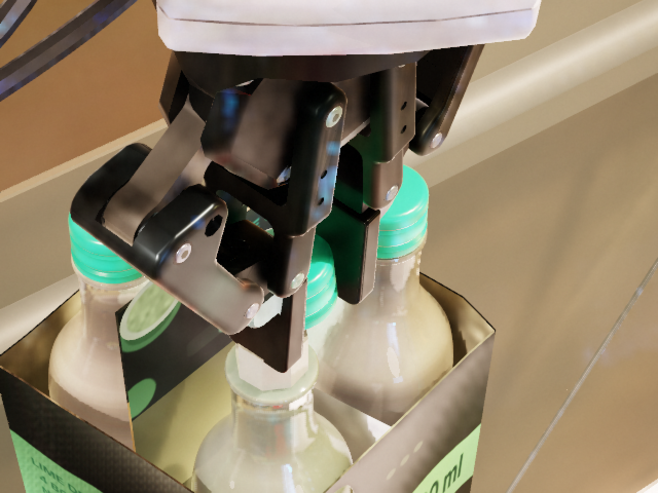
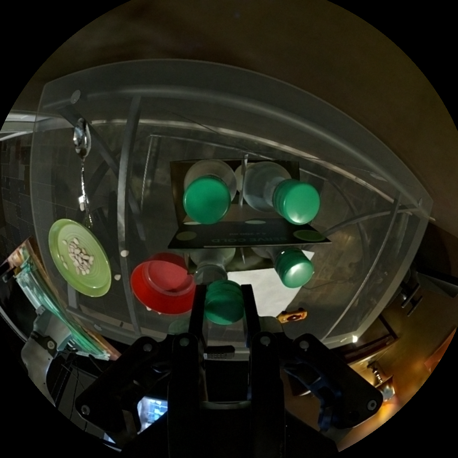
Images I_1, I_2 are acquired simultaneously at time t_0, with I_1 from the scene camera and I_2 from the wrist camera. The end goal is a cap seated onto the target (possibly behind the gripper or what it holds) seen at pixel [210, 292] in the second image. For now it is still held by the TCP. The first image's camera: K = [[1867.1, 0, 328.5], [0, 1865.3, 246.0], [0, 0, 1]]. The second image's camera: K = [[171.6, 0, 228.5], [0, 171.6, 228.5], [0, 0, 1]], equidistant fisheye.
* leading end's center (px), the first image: x=291, y=298
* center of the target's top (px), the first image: x=271, y=331
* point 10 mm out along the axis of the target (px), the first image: x=271, y=306
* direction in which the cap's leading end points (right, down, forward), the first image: [0.08, 0.69, 0.72]
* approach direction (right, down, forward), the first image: [-0.02, 0.69, 0.72]
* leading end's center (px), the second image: x=224, y=294
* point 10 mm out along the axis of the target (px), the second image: x=210, y=302
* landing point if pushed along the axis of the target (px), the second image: x=224, y=290
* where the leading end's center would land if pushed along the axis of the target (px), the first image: x=291, y=308
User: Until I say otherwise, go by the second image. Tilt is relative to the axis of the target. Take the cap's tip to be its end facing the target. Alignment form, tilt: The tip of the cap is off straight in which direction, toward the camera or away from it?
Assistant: The tip is off straight by 4.0° away from the camera.
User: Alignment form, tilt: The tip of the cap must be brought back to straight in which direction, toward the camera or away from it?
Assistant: The tip must be brought back 4.0° toward the camera.
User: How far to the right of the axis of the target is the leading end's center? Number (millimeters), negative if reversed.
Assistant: 9.6
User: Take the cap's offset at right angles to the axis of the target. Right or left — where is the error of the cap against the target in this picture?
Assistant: Right
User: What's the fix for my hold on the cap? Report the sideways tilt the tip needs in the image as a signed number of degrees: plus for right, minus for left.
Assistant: -4.0°
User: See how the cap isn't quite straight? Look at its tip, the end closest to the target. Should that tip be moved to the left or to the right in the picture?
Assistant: Left
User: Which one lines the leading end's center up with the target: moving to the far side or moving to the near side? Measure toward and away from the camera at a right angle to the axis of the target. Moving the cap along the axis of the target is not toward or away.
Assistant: far side
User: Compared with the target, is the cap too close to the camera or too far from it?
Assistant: Too close
